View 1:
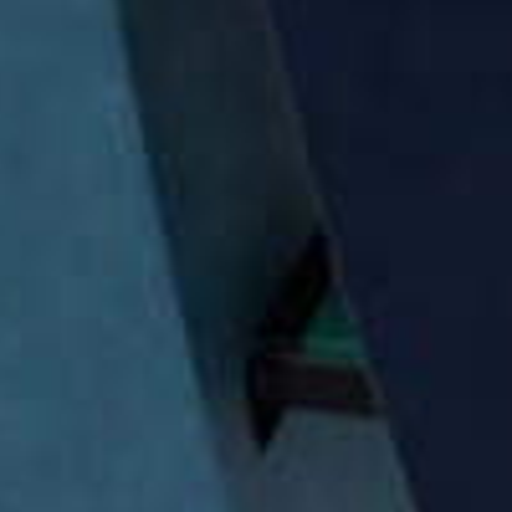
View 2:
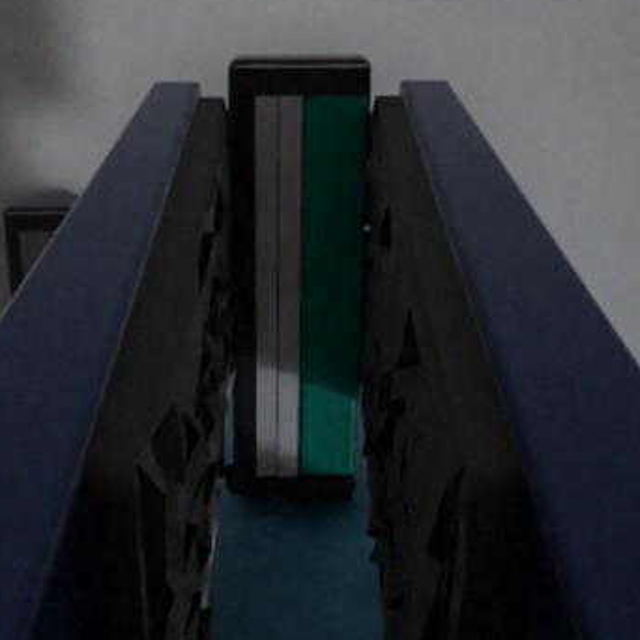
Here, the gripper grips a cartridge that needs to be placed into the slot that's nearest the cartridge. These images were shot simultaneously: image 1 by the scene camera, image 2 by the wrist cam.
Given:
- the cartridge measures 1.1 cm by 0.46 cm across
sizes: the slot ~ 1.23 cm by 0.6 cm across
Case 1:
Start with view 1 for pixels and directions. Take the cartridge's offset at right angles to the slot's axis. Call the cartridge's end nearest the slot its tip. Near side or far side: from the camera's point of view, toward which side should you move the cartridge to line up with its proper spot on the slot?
Far side
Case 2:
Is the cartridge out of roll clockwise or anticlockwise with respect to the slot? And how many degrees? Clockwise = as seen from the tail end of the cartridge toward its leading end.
Clockwise, 2°
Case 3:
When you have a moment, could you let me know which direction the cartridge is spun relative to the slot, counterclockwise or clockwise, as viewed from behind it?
Clockwise
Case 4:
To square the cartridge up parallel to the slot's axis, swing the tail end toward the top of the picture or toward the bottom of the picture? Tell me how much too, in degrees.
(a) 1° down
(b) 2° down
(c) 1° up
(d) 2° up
b
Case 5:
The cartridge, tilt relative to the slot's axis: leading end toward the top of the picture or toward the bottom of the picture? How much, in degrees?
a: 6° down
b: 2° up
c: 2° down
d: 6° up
c
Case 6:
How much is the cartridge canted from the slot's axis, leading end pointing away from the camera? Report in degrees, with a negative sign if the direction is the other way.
1
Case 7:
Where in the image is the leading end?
(291, 305)
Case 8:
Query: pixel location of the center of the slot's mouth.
(294, 336)
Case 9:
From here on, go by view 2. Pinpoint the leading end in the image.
(294, 488)
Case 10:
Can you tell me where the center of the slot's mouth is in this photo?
(290, 479)
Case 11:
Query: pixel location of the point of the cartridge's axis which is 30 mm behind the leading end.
(298, 164)
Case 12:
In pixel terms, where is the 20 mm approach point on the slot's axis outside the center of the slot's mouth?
(294, 274)
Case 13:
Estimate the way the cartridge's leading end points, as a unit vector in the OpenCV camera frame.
[0.02, 0.92, 0.38]
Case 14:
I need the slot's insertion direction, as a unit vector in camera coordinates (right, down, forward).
[0.01, 0.94, 0.35]
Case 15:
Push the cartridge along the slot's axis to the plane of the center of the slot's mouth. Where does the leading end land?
(294, 491)
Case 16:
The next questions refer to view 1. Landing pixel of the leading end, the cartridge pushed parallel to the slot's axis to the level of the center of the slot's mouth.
(286, 304)
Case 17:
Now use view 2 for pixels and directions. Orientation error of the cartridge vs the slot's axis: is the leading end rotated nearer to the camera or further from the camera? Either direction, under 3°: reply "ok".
ok
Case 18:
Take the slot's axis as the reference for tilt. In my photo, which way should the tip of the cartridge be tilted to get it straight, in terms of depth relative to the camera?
Toward the camera
